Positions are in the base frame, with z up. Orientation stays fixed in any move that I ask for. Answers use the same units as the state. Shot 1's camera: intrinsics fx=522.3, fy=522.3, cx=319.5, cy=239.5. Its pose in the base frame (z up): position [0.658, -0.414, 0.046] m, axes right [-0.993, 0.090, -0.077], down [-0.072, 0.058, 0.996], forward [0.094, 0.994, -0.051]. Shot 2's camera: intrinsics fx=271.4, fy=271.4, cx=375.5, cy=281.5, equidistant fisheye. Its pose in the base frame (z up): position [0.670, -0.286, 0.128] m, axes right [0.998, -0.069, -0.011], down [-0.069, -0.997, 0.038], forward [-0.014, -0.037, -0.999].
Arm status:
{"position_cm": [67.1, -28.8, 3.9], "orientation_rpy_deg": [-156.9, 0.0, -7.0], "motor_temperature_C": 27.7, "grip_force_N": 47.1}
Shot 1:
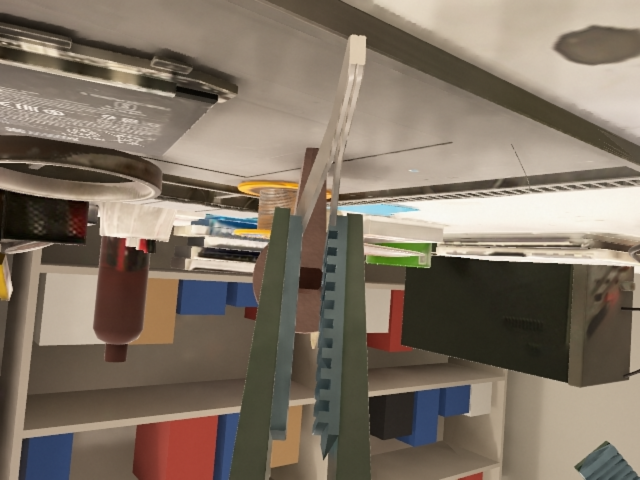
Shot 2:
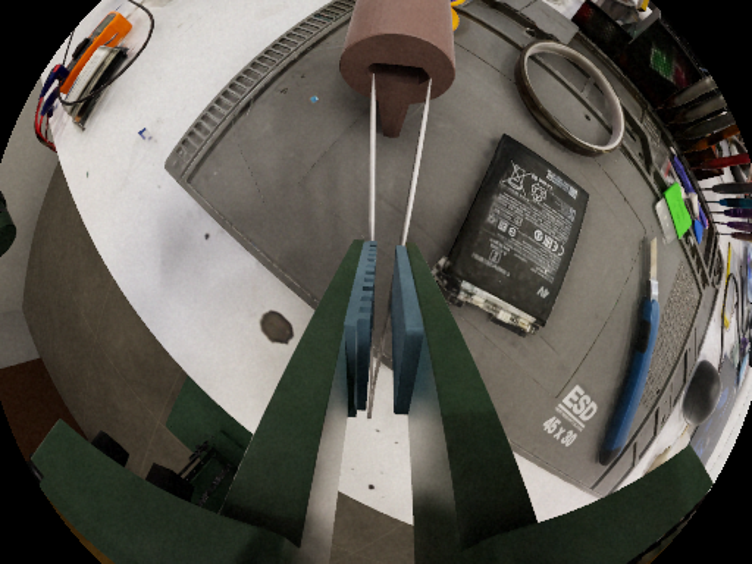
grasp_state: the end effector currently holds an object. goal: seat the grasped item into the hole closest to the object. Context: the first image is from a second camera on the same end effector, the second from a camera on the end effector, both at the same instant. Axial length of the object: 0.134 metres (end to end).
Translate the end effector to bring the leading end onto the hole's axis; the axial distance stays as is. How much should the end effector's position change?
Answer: [-0.2, 0.0, -0.3]
